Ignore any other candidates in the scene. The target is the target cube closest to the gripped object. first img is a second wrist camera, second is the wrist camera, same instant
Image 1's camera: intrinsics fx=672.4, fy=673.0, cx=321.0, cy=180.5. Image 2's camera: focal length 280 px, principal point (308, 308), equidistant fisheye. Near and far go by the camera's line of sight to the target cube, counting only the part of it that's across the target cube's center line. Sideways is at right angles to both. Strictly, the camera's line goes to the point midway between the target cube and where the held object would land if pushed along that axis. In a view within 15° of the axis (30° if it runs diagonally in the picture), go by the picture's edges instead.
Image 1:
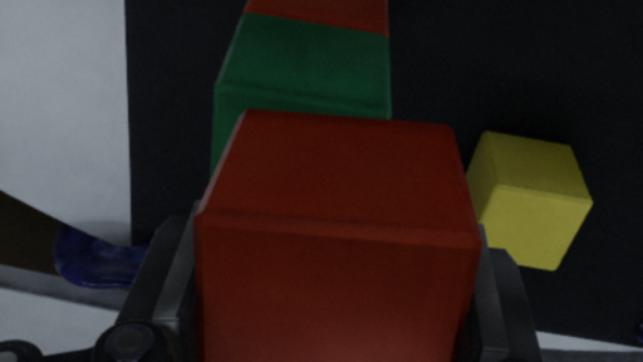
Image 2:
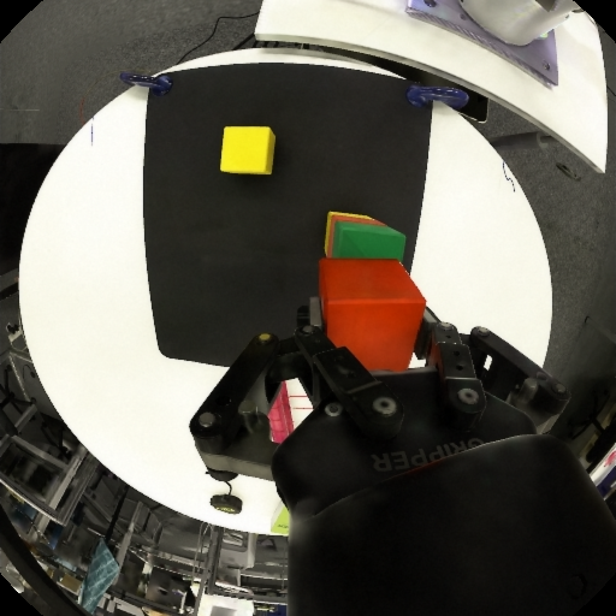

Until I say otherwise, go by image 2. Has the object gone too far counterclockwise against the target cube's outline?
Yes
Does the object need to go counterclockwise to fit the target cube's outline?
No
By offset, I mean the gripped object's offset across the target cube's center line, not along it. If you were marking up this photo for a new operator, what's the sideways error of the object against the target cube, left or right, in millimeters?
Left, 18 mm
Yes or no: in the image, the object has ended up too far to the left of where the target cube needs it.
Yes
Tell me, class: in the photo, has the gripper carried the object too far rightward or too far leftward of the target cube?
It has carried it too far leftward.
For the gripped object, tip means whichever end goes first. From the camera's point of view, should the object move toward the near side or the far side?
Toward the near side.
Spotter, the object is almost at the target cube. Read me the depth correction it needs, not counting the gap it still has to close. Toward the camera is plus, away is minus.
+2 mm
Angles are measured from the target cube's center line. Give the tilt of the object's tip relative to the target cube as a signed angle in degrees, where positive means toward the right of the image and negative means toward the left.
+5°
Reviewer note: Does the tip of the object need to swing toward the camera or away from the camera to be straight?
The tip needs to swing 8° away from the camera.
